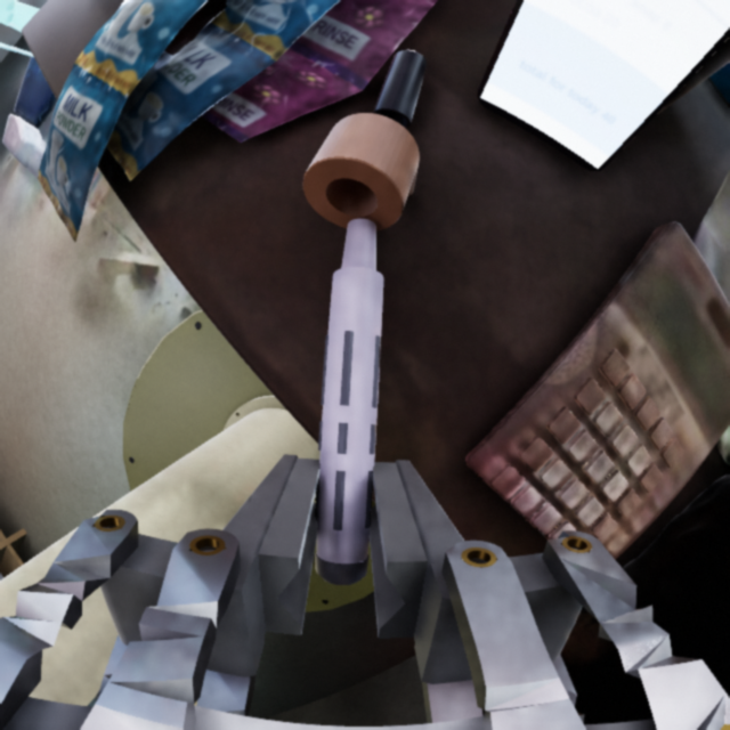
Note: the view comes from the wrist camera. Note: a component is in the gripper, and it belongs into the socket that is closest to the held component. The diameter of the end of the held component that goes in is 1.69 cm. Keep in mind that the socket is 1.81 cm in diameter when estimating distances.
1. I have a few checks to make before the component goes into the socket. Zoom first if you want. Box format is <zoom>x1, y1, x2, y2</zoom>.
<zoom>180, 170, 500, 490</zoom>
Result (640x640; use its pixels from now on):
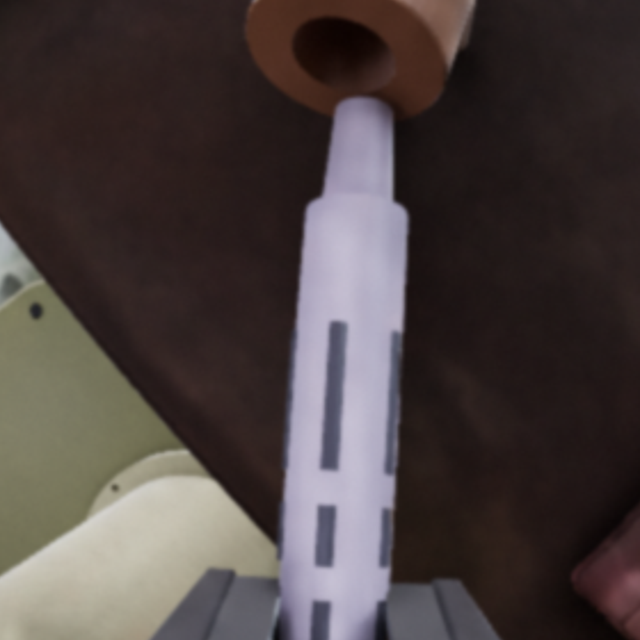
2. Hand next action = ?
Tilt the component's rear end 15.1 degrees left and 6.0 degrees toward the camera, pivoting on its leading end. Shift the component 7.1 mm left and 9.7 mm toward the camera. Then push it straight in.
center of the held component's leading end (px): [364, 111]
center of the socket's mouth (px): [342, 56]
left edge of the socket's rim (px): [292, 37]
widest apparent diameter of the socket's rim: 109 px
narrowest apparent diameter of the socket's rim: 70 px
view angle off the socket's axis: 48.5 degrees
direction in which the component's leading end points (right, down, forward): [0.06, -0.99, 0.15]
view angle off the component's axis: 59.5 degrees
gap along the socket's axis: 1.8 mm
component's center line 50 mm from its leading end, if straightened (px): [268, 365]
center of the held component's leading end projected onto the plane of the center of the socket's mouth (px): [367, 104]
